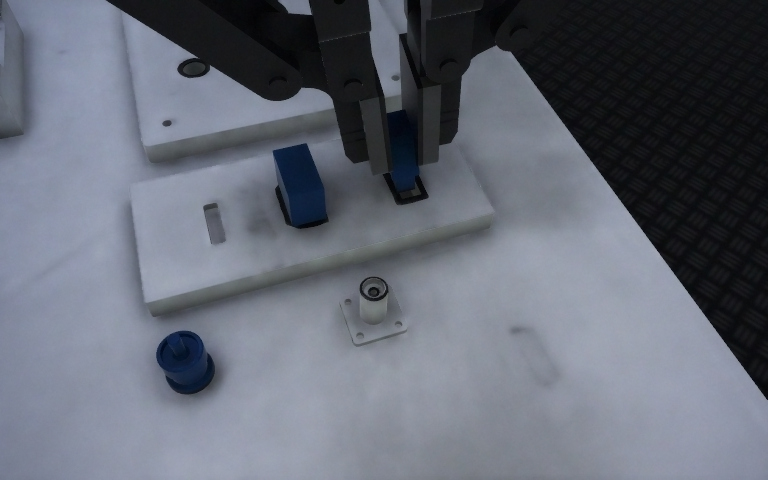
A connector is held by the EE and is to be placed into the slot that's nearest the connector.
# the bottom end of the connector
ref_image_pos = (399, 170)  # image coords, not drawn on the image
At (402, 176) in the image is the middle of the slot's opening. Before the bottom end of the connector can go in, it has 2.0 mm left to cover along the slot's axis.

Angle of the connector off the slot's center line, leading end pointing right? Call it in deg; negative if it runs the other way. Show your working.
Leading end at (399, 170)
20 mm back along its center line: (397, 135)
If it were straight, that would be at (403, 128)
The difference has a component of 5.4 px left
At about 3.1 px/mm, that's 5.4 / 3.1 = 1.7 mm
Its tail end leans asin(1.7 / 20) = 5° that way, so its leading end points right
Final answer: 5

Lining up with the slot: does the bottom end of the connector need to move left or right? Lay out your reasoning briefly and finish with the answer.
Leading end at (399, 170), slot at (402, 176)
Gap along the axis ≈ 2.0 mm
Pushed straight in, it lands at (399, 174)
Its miss has a component of 3.2 px left
Scale that way ≈ 2.84 px/mm
Offset = 3.2 / 2.84 = 1.1 mm
Final answer: right

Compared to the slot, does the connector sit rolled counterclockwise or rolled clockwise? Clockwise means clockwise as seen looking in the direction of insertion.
clockwise

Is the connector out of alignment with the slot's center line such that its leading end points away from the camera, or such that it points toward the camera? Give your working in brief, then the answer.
Leading end at (399, 170)
20 mm back along its center line: (397, 135)
If it were straight, that would be at (403, 128)
The difference has a component of 6.7 px toward the camera
At about 2.17 px/mm, that's 6.7 / 2.17 = 3.1 mm
Its tail end leans asin(3.1 / 20) = 9° that way, so its leading end points away from the camera
Final answer: away
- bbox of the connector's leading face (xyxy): [384, 147, 415, 193]
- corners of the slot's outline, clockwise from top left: (383, 159), (403, 155), (422, 194), (401, 199)
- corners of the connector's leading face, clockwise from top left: (384, 152), (402, 147), (415, 189), (397, 193)
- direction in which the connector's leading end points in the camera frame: [0.07, 0.47, 0.88]
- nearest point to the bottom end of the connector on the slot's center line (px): (402, 172)
